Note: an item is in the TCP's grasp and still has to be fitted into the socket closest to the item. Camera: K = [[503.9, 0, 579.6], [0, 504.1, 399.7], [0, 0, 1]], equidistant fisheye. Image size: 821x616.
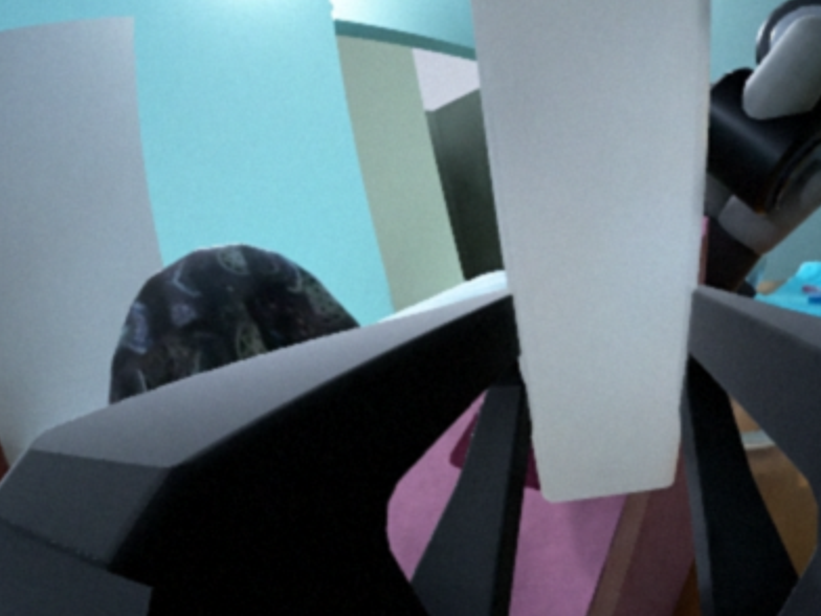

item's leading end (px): (599, 447)
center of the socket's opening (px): (534, 428)
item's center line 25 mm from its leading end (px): (595, 356)
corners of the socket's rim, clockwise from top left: (501, 372), (619, 392), (577, 499), (442, 466)
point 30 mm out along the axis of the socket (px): (514, 326)
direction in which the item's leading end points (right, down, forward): [0.05, 0.74, 0.67]
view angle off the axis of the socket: 44°
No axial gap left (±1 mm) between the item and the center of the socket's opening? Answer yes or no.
no
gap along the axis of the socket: 4 mm
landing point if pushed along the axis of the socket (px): (600, 457)
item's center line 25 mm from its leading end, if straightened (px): (593, 359)
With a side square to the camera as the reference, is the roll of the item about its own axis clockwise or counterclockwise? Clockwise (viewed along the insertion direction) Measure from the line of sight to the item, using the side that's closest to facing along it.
counterclockwise
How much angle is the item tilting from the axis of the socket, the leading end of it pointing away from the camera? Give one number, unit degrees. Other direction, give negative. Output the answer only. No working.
-2
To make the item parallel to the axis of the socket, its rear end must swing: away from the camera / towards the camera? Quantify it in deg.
2° towards
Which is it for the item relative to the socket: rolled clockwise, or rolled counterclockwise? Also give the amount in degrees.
27° counterclockwise
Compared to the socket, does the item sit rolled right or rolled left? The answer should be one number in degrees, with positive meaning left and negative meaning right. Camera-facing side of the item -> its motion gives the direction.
-27
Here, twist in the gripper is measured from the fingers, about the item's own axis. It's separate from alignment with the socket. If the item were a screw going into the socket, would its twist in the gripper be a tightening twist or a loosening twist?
It would be a loosening twist of 11 degrees.
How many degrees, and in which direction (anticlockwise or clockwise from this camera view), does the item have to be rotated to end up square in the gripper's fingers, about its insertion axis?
11°, clockwise
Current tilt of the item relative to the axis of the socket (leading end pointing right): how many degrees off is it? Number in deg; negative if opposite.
-1
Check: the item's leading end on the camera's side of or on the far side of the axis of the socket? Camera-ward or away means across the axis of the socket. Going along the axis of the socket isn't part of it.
camera's side
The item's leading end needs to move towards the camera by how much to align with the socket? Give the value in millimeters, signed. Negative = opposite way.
-12
